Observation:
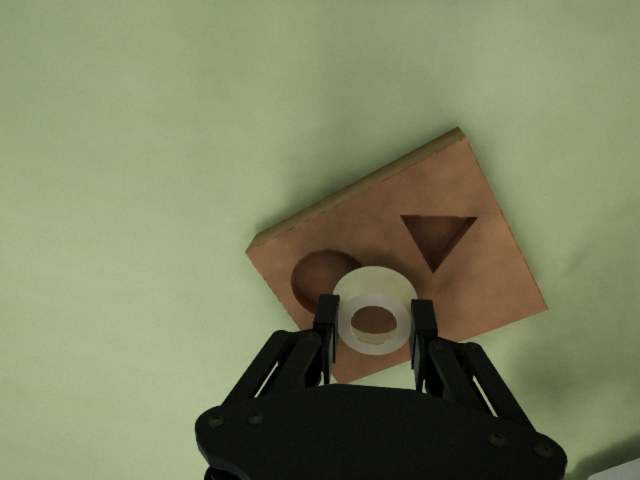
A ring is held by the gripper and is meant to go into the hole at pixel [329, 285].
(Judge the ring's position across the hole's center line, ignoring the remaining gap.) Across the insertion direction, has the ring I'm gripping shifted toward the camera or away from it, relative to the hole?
It has shifted toward the camera.
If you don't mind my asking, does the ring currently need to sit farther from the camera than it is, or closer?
farther
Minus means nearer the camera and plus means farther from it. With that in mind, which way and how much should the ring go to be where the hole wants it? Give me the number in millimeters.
+6.4 mm
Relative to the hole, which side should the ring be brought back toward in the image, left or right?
Left
